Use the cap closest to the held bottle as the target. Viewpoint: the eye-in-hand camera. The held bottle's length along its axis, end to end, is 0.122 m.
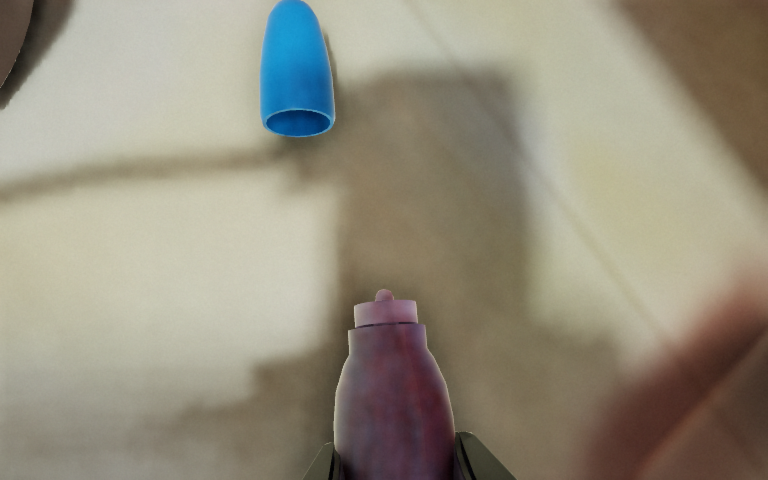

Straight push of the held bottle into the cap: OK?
No. Tilt the held bottle's tail end 6° away from the camera, pivoting on its leading end. Shift the held bottle 15.8 mm left and 3.0 mm away from the camera. Then guide it straight in.

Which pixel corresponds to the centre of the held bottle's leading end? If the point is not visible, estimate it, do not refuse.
(383,289)

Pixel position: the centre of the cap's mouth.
(298,123)

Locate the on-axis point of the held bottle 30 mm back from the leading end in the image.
(395,445)

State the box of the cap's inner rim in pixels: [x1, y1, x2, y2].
[266, 110, 330, 135]

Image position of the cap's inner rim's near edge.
(295,109)

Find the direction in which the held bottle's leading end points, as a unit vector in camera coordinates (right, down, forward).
[-0.07, -0.96, 0.26]

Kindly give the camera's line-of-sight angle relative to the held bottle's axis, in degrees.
81°

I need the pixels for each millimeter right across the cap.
4.5

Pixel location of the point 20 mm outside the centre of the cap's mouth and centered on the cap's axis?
(303,211)

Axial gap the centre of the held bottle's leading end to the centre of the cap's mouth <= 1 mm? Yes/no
No

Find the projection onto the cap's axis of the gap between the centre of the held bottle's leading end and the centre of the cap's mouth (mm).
38.2 mm

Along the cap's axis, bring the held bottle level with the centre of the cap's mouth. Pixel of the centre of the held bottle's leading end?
(369,115)

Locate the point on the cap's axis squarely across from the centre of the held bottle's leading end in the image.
(307,295)
